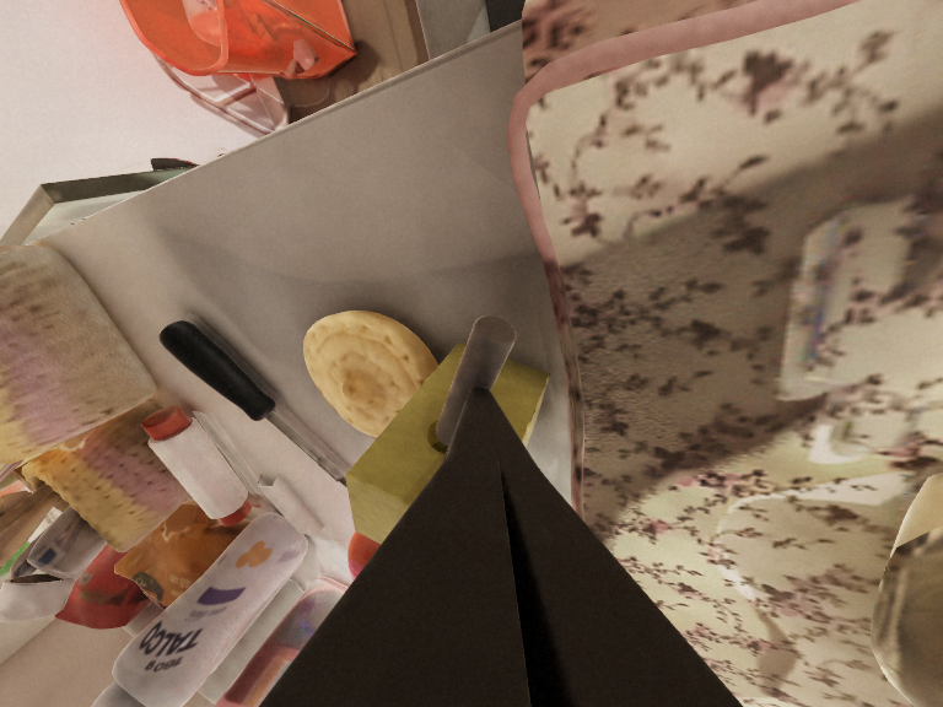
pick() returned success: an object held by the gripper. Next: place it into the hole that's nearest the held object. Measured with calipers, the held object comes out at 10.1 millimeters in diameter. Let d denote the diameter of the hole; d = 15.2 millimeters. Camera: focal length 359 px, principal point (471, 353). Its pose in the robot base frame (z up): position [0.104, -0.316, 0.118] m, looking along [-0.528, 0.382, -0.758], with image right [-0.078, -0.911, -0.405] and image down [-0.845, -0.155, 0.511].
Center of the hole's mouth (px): (450, 434)
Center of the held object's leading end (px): (450, 434)
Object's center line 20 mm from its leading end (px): (467, 395)
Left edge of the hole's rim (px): (426, 432)
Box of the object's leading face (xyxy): [434, 420, 466, 449]
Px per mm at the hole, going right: 3.2
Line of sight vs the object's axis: 35°
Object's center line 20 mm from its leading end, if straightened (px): (455, 386)
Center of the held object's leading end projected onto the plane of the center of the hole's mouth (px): (450, 439)
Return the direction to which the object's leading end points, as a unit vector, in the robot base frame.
[-0.92, 0.40, -0.05]
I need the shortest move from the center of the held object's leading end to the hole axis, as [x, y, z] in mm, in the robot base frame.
[0.1, 0.5, -1.7]
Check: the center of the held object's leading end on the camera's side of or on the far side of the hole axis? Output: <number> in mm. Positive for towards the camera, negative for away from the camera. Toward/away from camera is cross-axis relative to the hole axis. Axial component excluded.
2
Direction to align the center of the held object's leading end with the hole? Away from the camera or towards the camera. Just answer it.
Away
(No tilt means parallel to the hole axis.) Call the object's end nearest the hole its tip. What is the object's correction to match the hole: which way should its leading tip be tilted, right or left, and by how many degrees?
Right, 10 degrees
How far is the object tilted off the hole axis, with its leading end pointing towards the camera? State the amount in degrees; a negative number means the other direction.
-7
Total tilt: 12°
